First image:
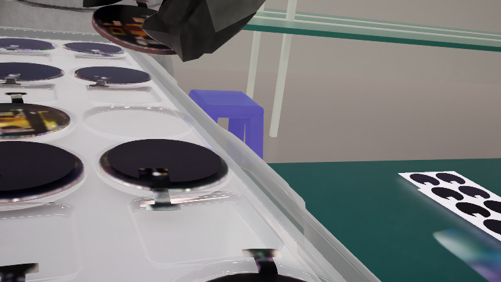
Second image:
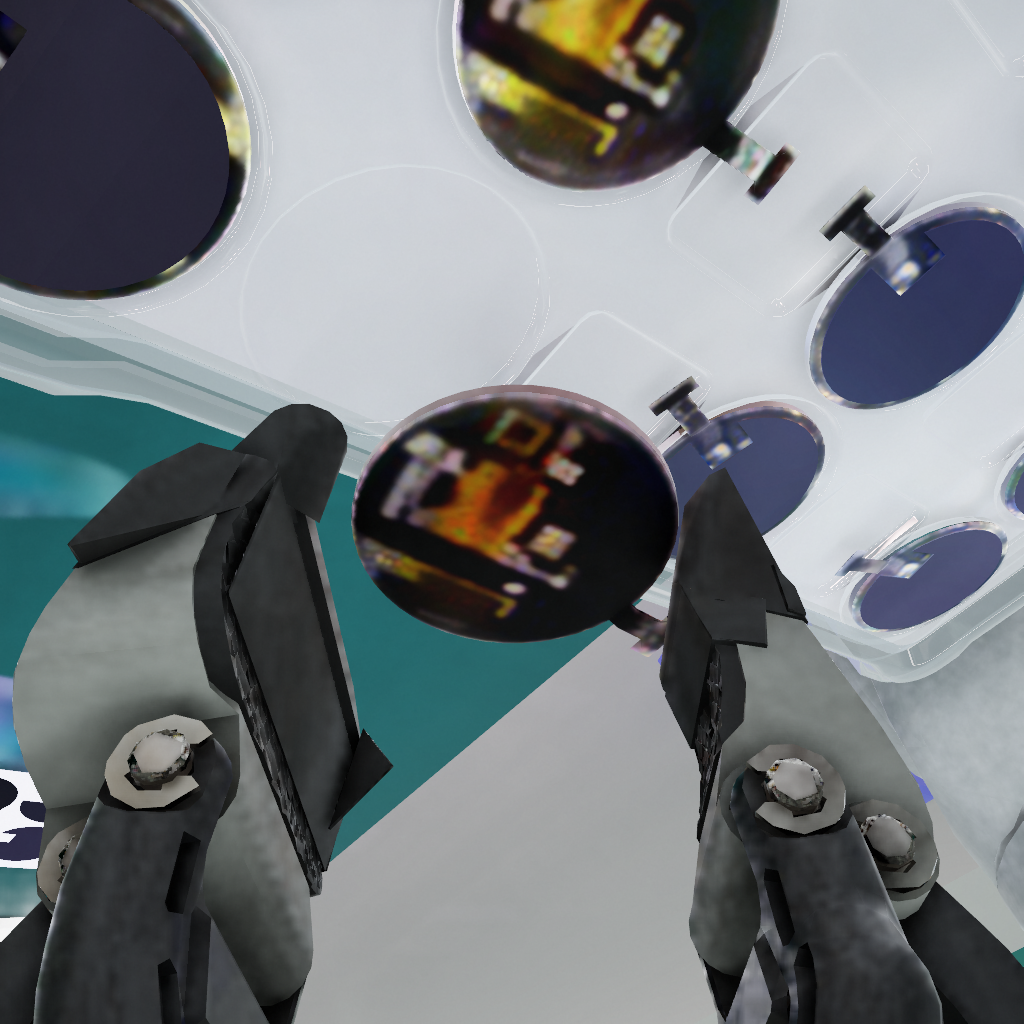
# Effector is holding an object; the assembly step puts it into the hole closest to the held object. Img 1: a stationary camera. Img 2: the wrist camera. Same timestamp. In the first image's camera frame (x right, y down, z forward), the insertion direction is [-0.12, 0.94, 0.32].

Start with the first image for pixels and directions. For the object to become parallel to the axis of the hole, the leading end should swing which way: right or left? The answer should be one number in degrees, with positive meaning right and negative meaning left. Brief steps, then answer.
Leading end at [144, 31]
10 mm back along its center line: [148, 11]
If it were straight, that would be at [145, 9]
The difference has a component of 2.8 px right
At about 2.32 px/mm, that's 2.8 / 2.32 = 1.2 mm
Its back end leans asin(1.2 / 10) = 7° that way, so its leading end points left
So: 7
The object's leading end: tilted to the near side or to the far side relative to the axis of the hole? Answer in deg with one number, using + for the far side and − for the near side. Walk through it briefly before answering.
If it were straight, the object would be seen about 83° from end-on
It's seen about 67° from end-on
Its back end leans 83 - 67 = 16° to the near side, so its leading end points to the far side
So: 16
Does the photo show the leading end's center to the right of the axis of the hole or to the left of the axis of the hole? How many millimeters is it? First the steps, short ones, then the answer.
Leading end at [144, 31], hole at [138, 118]
Gap along the axis ≈ 36.9 mm
Pushed straight in, it lands at [140, 110]
Its miss has a component of 1.0 px right
Scale that way ≈ 2.22 px/mm
Offset = 1.0 / 2.22 = 0.5 mm
So: 0.5 mm right
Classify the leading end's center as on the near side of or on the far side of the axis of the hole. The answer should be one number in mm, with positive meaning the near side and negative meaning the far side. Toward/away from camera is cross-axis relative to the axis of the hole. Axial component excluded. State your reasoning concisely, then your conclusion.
The first image: leading end at [144, 31], hole at [138, 118]
The second image: leading end at [515, 519], hole at [400, 316]
Let g be the gap along the axis, d the offset away from the first image's camera, and s the offset to the right in the first image
s ≈ 0.4 mm
In the first image it looks 39.4 mm out along the axis: 0.95 g + 0.3 d = 39.4
In the second image it looks 31.6 mm out along the axis: 0.59 g + 0.72 d + 0.38 s = 31.6
Solving: g = 37.3 mm, d = 13.1 mm
So: -13.1
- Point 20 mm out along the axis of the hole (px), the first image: [141, 75]
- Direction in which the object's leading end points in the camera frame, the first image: [-0.29, 0.80, 0.52]
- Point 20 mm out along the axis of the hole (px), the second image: [427, 395]
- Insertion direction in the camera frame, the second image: [-0.27, -0.71, 0.65]
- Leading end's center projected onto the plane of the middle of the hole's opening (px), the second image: [454, 363]
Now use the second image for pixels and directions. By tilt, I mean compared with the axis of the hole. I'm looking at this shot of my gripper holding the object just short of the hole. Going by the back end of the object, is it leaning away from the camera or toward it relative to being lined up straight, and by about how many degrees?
Toward the camera, 11°
